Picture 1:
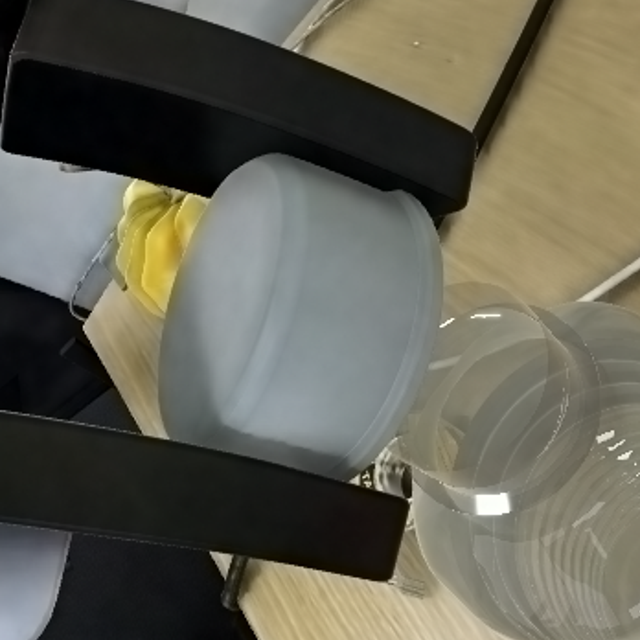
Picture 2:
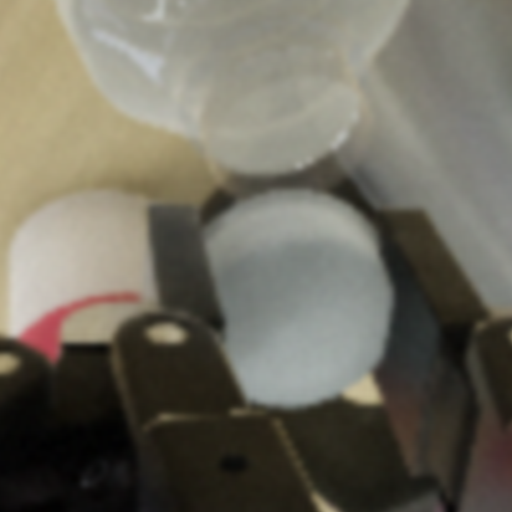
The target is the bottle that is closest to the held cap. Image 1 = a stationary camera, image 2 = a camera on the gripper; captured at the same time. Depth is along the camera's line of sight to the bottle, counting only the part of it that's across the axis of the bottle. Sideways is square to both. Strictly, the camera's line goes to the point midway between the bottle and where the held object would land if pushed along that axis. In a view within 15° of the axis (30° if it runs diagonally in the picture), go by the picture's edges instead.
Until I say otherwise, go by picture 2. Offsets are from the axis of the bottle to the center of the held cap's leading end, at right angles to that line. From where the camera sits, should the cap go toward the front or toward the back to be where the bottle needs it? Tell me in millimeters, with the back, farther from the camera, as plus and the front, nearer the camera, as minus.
-2 mm

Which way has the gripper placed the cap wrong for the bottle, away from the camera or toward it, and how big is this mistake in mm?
Away from the camera, 2 mm.

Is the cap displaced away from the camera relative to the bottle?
Yes

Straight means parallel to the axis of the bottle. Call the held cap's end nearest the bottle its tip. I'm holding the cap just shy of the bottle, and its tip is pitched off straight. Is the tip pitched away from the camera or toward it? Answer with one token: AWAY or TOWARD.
AWAY

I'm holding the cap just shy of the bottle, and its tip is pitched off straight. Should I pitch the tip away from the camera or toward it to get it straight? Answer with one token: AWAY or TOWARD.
TOWARD

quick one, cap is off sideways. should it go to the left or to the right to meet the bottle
to the right

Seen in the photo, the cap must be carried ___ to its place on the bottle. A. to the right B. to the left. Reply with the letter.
A

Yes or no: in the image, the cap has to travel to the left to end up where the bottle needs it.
No
